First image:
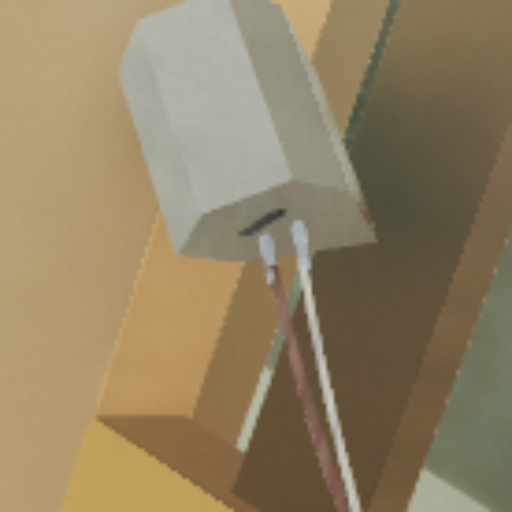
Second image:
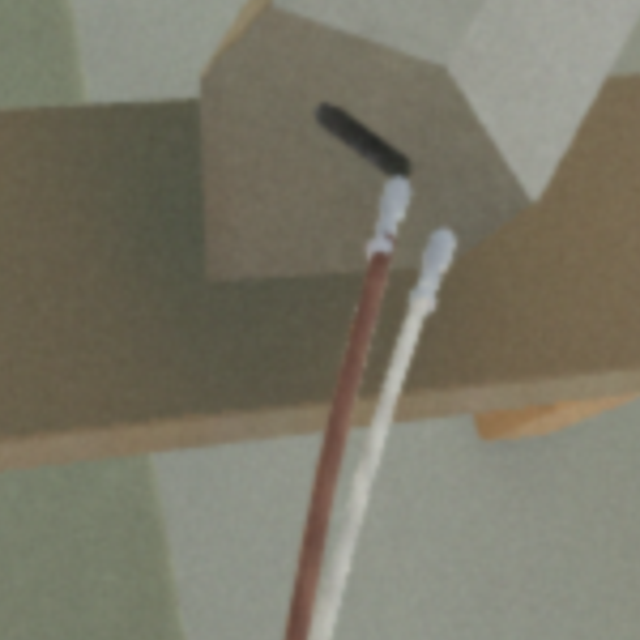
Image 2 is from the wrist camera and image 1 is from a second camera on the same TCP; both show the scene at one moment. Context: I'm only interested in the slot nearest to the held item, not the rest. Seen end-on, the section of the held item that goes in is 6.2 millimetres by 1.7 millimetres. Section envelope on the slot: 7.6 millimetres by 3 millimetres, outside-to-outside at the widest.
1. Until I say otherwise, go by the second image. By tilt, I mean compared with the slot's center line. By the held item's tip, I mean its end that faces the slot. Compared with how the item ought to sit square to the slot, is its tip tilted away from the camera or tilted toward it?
Away from the camera
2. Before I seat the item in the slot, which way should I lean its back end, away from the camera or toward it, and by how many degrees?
Away from the camera, by 17 degrees.
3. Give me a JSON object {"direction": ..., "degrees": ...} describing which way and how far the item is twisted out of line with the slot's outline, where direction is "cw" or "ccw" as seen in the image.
{"direction": "cw", "degrees": 17}
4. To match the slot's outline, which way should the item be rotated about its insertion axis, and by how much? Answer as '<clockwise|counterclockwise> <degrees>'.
counterclockwise 17
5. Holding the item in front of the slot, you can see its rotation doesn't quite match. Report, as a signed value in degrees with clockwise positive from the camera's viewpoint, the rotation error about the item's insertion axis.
+17 degrees
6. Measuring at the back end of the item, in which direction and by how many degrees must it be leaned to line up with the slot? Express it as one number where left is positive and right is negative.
+10°
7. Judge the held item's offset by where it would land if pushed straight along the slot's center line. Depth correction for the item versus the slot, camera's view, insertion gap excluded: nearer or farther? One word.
farther
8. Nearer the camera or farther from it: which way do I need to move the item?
Farther from it.
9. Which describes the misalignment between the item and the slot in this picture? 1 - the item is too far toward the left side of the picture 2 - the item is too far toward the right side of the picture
2
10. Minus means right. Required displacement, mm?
5.5 mm
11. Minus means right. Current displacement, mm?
-5.5 mm
